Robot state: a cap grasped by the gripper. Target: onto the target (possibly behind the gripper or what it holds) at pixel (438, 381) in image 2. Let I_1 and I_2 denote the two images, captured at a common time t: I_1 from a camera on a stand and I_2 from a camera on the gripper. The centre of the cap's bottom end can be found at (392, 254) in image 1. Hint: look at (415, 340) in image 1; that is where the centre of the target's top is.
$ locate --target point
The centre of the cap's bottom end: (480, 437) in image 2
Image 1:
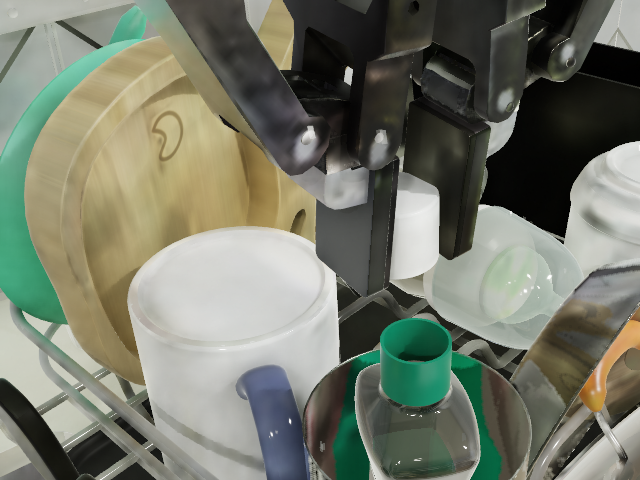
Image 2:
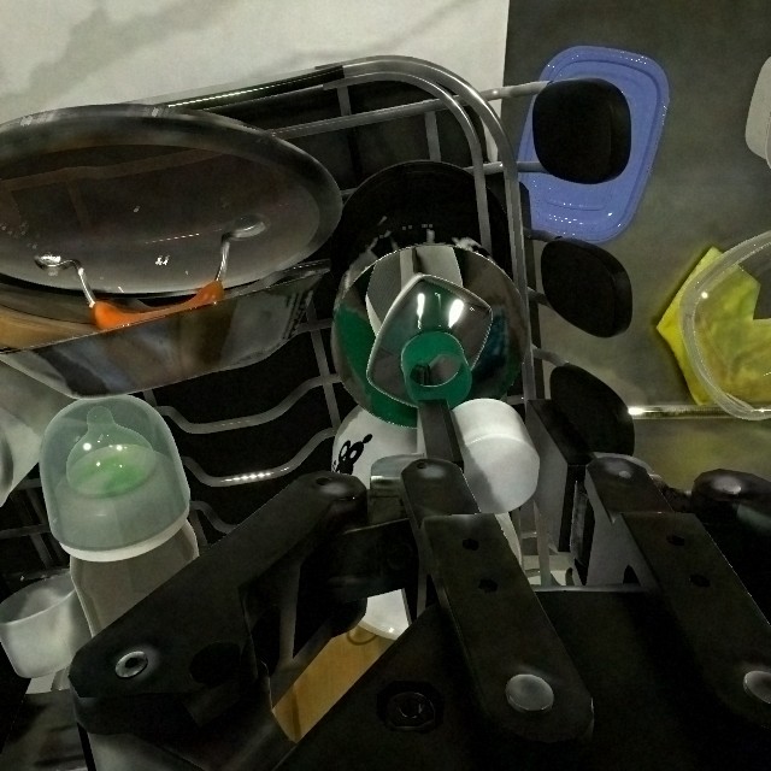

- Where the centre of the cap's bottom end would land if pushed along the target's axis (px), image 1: (392, 348)
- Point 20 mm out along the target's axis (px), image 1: (417, 282)
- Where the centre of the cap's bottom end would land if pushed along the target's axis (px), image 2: (462, 385)
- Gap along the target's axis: 31.6 mm
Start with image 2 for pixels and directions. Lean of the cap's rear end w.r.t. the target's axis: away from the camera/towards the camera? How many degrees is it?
Away, 1°
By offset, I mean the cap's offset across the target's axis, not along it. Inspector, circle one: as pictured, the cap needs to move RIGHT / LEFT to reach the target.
Left
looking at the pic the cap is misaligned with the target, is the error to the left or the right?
to the right
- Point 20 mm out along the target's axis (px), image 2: (447, 412)
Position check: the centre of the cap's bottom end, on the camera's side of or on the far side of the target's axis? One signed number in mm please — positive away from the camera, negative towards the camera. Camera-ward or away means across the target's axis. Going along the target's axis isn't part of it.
3.5
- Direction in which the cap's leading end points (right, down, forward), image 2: [-0.05, -0.44, 0.89]
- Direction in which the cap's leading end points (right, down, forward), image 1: [0.06, 0.84, 0.53]
